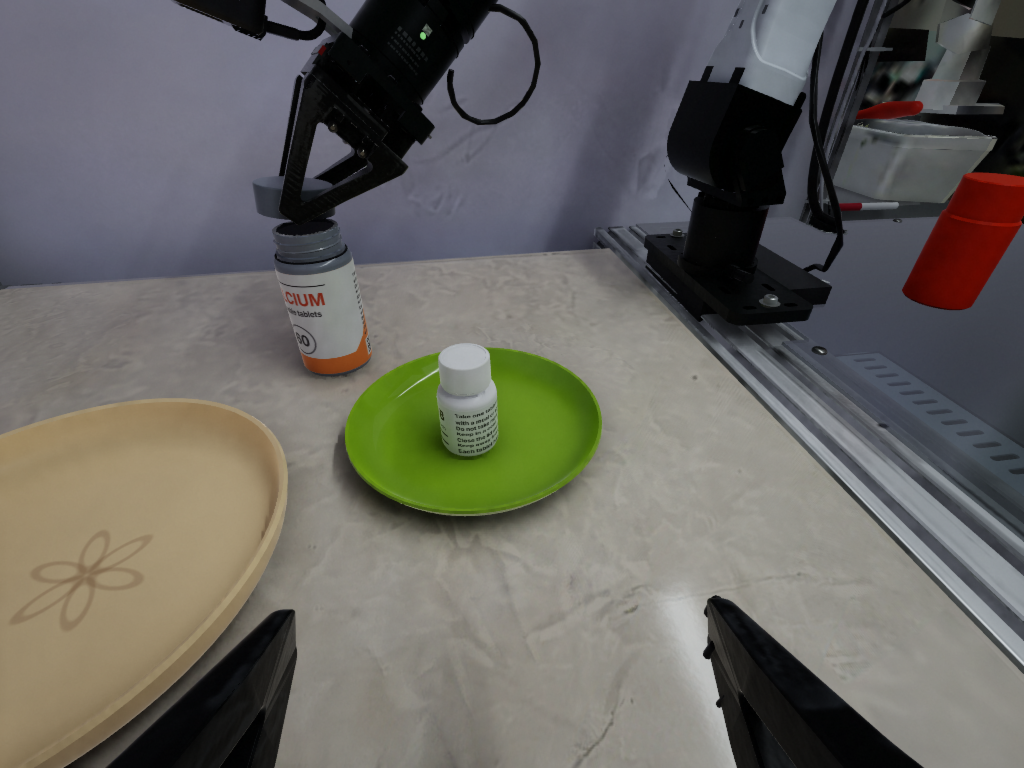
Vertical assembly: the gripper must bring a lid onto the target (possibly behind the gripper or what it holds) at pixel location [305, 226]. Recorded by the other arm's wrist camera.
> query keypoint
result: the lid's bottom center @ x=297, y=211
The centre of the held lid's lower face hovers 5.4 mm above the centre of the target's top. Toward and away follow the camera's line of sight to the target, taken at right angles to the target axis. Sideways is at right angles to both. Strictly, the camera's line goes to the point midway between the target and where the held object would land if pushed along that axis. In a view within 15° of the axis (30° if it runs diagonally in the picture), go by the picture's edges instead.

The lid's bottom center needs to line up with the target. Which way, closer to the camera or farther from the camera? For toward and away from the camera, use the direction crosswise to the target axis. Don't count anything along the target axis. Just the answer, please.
closer
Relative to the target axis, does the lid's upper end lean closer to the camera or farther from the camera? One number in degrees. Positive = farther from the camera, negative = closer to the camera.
0.8
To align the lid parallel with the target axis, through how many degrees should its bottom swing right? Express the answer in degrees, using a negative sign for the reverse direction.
7.8
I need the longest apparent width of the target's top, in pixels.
66
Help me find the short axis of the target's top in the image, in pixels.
17
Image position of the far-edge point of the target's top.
x=303, y=218
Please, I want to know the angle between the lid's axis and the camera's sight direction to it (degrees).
77.3
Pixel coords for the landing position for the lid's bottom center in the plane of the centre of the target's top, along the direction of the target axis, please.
x=299, y=219
